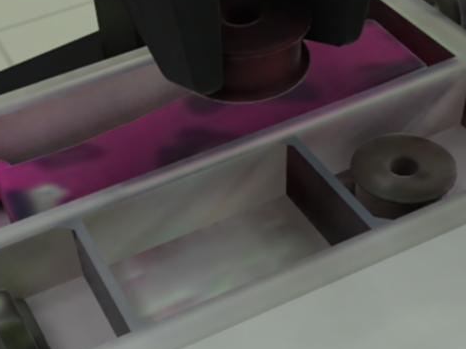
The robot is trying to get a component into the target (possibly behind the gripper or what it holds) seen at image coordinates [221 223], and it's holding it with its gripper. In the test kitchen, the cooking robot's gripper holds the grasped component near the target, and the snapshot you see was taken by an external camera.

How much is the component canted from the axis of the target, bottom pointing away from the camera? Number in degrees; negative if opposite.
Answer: 0
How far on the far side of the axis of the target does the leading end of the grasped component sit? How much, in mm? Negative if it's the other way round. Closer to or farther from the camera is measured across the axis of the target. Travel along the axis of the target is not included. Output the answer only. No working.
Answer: 3.1
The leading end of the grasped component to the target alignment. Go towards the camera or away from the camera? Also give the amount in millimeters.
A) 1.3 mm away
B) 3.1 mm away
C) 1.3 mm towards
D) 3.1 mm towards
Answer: D
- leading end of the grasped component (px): (242, 62)
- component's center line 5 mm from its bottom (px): (241, 34)
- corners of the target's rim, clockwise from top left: (79, 217), (287, 138), (372, 229), (142, 327)
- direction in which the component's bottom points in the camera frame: [0.08, 0.68, 0.73]
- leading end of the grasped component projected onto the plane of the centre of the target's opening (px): (247, 210)
